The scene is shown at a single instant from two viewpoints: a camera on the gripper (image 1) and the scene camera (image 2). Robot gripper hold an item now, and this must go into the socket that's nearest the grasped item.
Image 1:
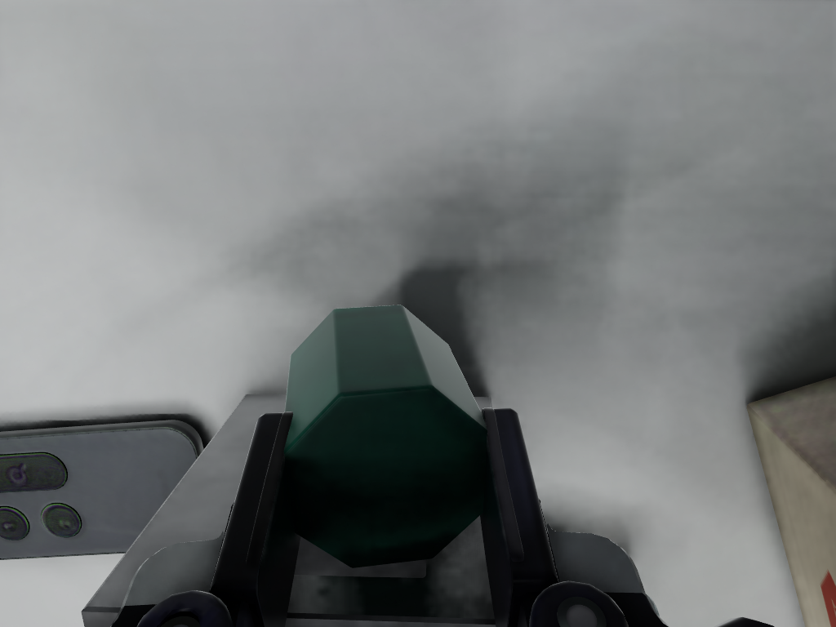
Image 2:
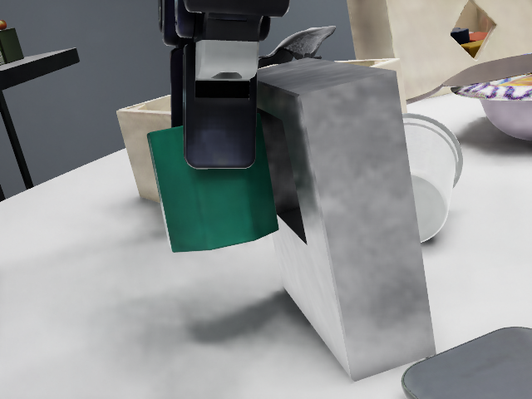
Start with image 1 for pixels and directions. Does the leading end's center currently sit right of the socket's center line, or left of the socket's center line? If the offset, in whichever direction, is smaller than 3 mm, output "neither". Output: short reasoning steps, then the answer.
Leading end at (383, 495), socket at (342, 508)
Gap along the axis ≈ 2.6 mm
Pushed straight in, it lands at (383, 506)
Its miss has a component of 41.6 px right
Scale that way ≈ 4.58 px/mm
Offset = 41.6 / 4.58 = 9.1 mm
Answer: Right
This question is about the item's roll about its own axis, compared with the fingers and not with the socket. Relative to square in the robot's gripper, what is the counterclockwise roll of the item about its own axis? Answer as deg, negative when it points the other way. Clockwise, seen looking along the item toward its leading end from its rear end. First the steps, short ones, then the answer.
Across its leading end, its midline runs from (341, 500) to (424, 491)
Square in the fingers, that would run from (341, 497) to (424, 494)
So it's rolled about 6° counterclockwise
Answer: 6
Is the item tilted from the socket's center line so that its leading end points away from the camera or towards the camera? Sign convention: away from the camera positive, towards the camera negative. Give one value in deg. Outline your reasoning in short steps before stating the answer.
If it were straight, the item would be seen about 56° from end-on
It's seen about 51° from end-on
Its rear end leans 56 - 51 = 5° towards the camera, so its leading end points away from the camera
Answer: 5
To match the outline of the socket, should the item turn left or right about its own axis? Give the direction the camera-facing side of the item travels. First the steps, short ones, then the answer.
Across its leading end, its midline runs from (341, 500) to (424, 491)
Matched to the socket, that would run from (342, 495) to (424, 496)
So it's rolled about 11° right
Answer: Left
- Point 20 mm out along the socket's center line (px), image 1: (337, 426)
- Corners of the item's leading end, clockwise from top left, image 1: (339, 446), (412, 439), (440, 559), (344, 571)
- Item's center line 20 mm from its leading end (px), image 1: (379, 417)
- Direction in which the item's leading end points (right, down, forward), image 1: [0.02, 0.92, 0.38]
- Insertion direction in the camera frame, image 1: [0.01, 0.95, 0.30]
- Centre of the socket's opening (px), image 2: (278, 171)
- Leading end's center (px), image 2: (265, 171)
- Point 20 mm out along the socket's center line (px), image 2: (221, 187)
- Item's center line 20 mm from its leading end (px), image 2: (208, 181)
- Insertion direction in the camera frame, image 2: [0.95, -0.26, 0.18]
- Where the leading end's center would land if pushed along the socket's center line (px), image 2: (272, 169)
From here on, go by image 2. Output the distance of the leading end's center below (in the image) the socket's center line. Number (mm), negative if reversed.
-1.3
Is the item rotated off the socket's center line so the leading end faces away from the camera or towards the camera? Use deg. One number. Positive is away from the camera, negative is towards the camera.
2
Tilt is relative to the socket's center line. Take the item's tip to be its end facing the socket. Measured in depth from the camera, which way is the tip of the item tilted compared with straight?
Away from the camera
